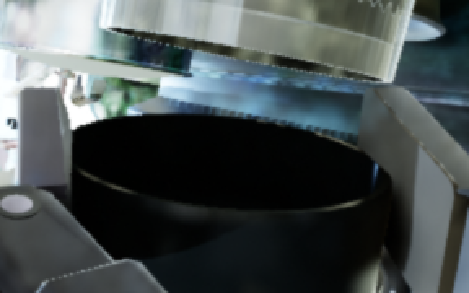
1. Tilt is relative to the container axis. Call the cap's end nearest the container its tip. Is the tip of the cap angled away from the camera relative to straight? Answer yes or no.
no

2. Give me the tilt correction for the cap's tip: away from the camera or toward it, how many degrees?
Away from the camera, 13°

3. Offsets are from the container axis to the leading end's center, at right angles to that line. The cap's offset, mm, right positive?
-0.6 mm

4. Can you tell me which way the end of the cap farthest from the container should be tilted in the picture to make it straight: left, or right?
Left

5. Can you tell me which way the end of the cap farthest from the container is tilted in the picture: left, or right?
Right
